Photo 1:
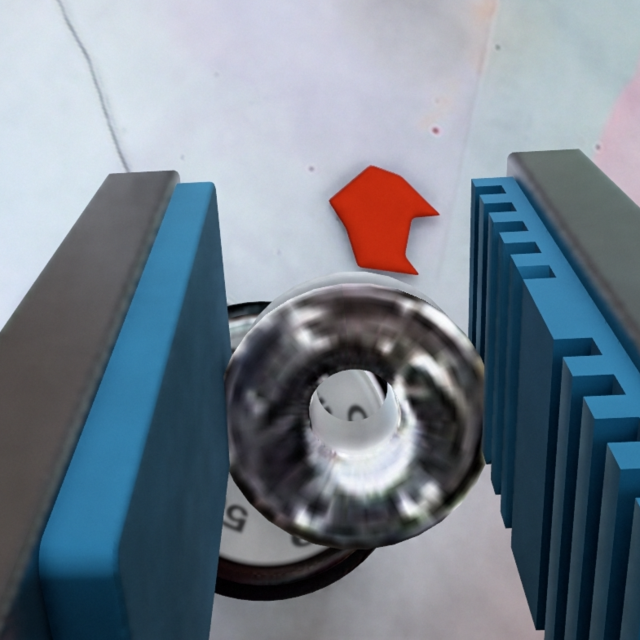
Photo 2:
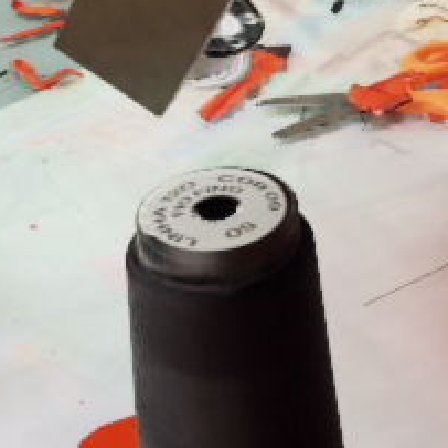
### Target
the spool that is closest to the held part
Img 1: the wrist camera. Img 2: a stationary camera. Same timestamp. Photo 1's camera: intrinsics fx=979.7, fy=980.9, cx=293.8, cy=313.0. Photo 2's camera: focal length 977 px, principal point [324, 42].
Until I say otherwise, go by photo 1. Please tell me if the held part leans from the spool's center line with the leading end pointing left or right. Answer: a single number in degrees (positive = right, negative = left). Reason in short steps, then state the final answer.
Leading end at [351, 387]
10 mm back along its center line: [355, 422]
If it were straight, that would be at [368, 377]
The difference has a component of 12.1 px left
At about 12.57 px/mm, that's 12.1 / 12.57 = 1.0 mm
Its tail end leans asin(1.0 / 10) = 6° that way, so its leading end points right
Final answer: +6
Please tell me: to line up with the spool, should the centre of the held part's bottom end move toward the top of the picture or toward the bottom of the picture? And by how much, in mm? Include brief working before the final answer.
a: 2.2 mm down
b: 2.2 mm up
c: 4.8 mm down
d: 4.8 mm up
Leading end at [351, 387], spool at [267, 446]
Gap along the axis ≈ 29.6 mm
Pushed straight on, it lands at [320, 405]
Its miss has a component of 41.1 px toward the top of the picture
Scale that way ≈ 8.52 px/mm
Offset = 41.1 / 8.52 = 4.8 mm
Final answer: c
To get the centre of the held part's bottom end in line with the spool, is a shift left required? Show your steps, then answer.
Leading end at [351, 387], spool at [267, 446]
Gap along the axis ≈ 29.6 mm
Pushed straight on, it lands at [320, 405]
Its miss has a component of 53.3 px right
Scale that way ≈ 8.44 px/mm
Offset = 53.3 / 8.44 = 6.3 mm
Final answer: Yes
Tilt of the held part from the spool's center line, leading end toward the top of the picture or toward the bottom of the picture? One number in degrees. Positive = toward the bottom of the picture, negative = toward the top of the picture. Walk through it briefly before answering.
Leading end at [351, 387]
10 mm back along its center line: [355, 422]
If it were straight, that would be at [368, 377]
The difference has a component of 44.1 px toward the bottom of the picture
At about 12.71 px/mm, that's 44.1 / 12.71 = 3.5 mm
Its tail end leans asin(3.5 / 10) = 20° that way, so its leading end points toward the top of the picture
Final answer: -20
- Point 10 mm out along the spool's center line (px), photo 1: [270, 445]
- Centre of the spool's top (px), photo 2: [217, 209]
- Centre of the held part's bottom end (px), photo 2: [197, 54]
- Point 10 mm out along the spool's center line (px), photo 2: [213, 164]
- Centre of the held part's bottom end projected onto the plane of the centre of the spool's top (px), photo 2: [209, 188]
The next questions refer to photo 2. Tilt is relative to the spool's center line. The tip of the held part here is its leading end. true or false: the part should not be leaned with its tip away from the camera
true
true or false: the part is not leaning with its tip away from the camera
false
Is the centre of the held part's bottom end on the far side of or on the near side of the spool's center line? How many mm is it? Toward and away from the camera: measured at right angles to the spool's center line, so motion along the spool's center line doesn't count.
7.9 mm to the far side
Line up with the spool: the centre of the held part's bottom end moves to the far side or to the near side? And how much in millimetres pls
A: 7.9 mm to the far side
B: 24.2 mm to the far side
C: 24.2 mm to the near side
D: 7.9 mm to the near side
D
